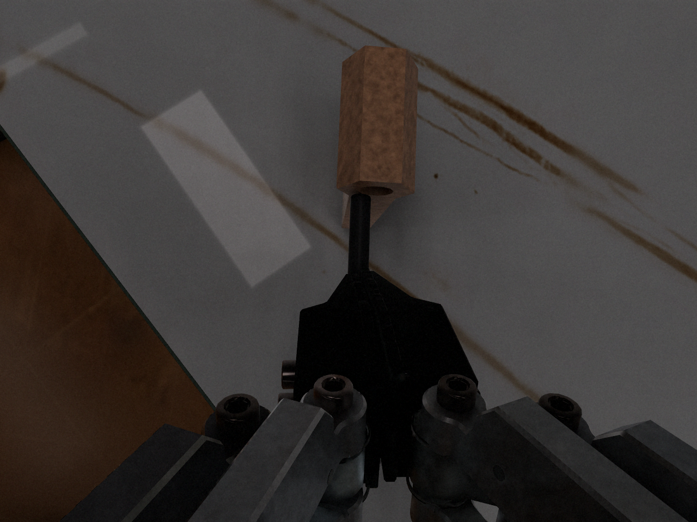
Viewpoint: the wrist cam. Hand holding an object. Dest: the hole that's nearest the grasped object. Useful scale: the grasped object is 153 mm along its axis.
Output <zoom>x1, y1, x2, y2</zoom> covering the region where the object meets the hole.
<zoom>300, 160, 430, 290</zoom>
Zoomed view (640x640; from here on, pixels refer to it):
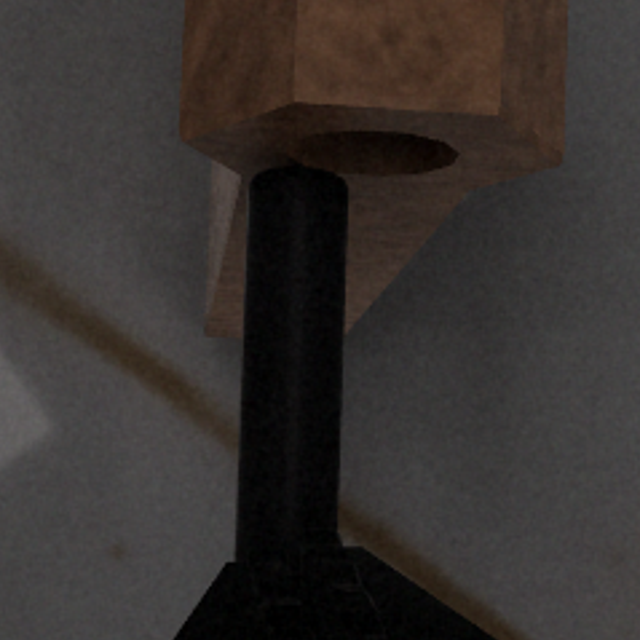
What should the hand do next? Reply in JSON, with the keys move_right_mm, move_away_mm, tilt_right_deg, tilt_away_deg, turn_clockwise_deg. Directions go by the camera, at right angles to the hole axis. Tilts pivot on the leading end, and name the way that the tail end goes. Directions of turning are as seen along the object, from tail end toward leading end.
{"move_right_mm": 4.1, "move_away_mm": -3.0, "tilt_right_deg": 0, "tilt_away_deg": -1, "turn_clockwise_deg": 0}
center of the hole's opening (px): (372, 153)
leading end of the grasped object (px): (298, 174)
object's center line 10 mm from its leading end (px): (292, 349)
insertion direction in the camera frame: [0.04, -0.99, 0.11]
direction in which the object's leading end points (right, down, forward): [0.04, -0.99, 0.10]
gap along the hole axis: 1 mm
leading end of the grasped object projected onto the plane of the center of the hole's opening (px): (298, 165)
